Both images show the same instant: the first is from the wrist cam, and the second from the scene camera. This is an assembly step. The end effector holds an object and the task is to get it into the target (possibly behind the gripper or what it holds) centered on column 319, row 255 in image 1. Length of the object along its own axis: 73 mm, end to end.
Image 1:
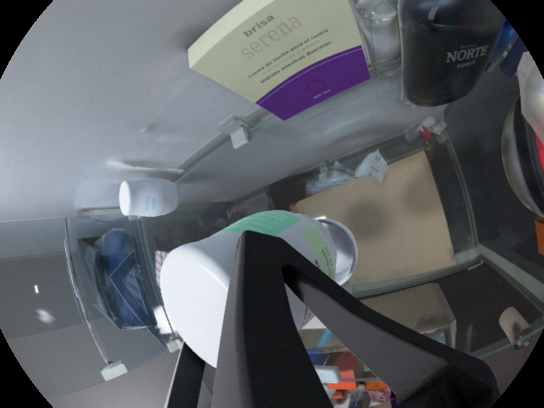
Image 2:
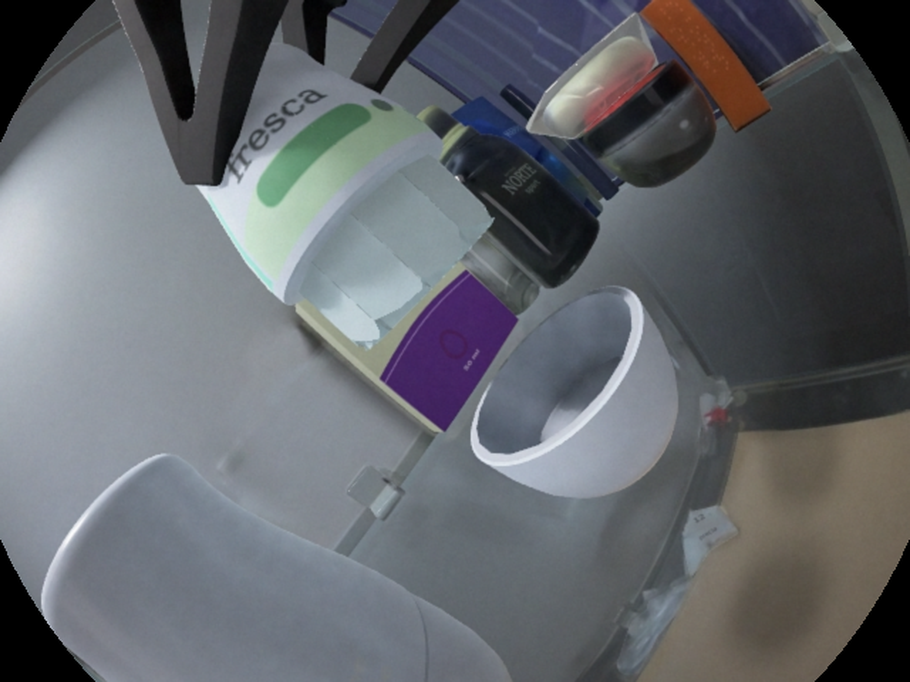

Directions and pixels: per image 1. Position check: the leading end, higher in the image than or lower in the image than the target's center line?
higher

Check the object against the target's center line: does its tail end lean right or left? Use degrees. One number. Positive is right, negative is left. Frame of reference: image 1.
2

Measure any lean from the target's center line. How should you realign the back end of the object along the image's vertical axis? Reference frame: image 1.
Tilt it up

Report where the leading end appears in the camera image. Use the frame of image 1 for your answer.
x=297, y=253

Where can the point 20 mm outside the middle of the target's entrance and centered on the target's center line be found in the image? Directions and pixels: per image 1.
x=309, y=264

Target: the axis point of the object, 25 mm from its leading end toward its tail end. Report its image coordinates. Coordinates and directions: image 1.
x=276, y=268

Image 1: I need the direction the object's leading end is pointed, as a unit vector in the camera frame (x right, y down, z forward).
[0.49, -0.09, 0.86]

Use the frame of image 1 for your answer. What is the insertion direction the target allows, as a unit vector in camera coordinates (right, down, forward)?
[0.52, -0.04, 0.85]

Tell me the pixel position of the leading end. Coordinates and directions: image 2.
x=427, y=282

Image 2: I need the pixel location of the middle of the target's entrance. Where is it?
x=546, y=366

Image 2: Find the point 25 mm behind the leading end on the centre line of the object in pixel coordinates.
x=354, y=214

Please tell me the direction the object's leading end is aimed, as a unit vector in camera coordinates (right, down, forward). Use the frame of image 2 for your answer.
[0.71, 0.67, 0.23]

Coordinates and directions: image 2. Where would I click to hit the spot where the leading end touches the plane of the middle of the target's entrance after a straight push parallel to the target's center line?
x=523, y=368

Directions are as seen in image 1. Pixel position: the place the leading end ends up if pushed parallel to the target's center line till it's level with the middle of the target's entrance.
x=317, y=241
